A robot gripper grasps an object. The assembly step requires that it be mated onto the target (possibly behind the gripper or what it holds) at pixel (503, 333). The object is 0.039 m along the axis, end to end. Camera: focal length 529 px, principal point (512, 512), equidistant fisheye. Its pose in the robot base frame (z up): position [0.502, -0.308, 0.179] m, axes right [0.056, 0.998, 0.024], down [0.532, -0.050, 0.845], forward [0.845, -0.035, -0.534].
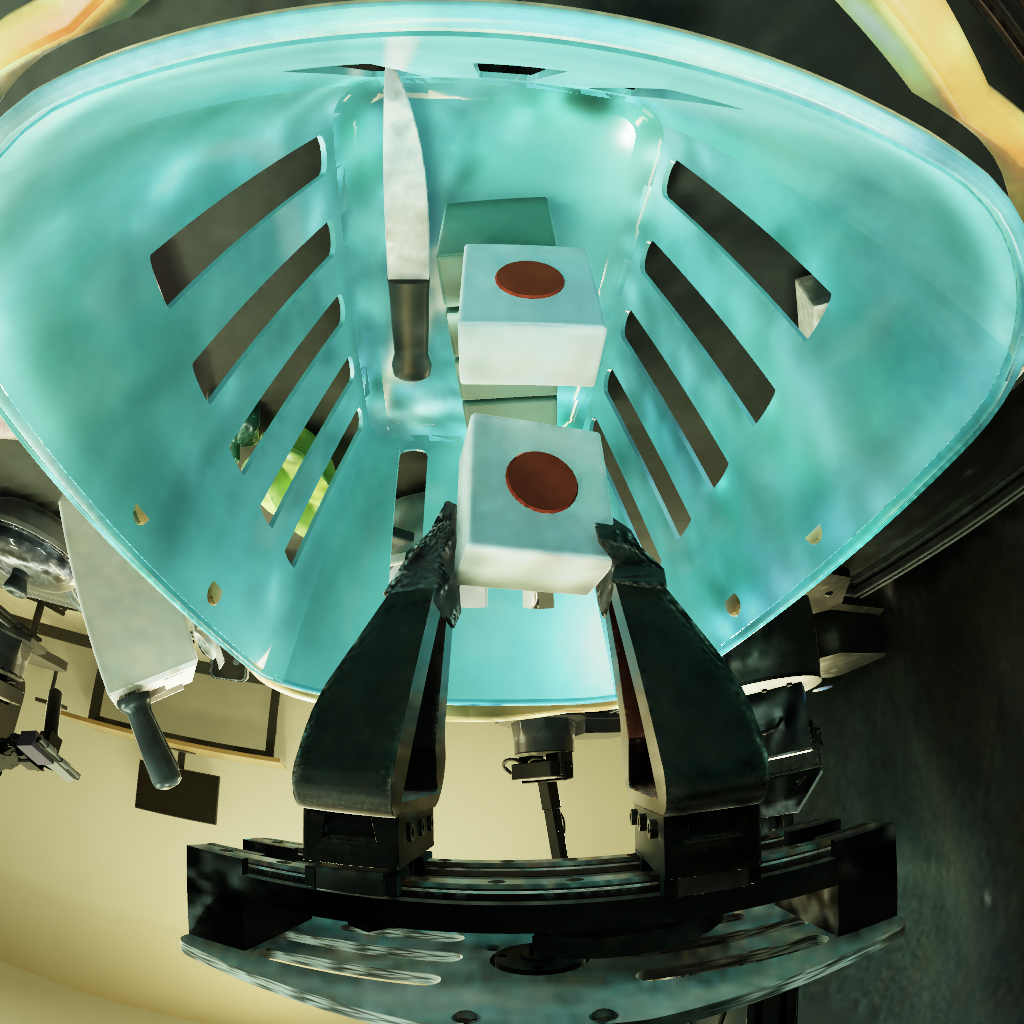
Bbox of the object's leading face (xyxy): [458, 410, 601, 475]
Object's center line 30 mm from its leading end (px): (532, 540)
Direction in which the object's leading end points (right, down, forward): [-0.02, -0.84, 0.54]
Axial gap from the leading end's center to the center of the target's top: 45.1 mm
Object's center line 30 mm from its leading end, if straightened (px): (533, 541)
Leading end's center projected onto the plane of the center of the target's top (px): (522, 340)

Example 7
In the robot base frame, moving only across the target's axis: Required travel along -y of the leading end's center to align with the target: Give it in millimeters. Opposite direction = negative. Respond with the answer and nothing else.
6.0

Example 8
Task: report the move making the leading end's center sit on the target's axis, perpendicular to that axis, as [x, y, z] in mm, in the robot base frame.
[-3.7, -6.0, 0.0]

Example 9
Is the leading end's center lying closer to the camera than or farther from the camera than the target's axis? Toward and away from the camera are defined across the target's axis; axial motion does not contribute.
Farther

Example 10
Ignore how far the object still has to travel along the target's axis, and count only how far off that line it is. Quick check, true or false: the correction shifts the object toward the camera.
True

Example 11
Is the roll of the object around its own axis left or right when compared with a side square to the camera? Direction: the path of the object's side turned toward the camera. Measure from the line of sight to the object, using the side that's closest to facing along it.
Right

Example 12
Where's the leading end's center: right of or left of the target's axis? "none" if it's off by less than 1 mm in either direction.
Right

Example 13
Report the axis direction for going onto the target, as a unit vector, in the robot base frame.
[0.00, 0.00, -1.00]

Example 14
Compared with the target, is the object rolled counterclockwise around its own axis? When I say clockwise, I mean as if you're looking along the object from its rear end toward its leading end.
No

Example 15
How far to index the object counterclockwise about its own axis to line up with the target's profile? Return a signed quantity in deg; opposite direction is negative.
17

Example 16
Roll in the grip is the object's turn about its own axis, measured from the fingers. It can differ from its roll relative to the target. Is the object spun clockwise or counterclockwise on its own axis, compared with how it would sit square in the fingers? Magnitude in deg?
Clockwise, 18 degrees

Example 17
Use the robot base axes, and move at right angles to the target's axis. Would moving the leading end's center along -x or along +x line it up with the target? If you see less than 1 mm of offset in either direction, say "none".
-x

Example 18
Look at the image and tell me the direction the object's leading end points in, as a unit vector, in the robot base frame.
[0.01, 0.01, -1.00]

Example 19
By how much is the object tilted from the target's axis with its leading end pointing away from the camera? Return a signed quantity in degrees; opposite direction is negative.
1
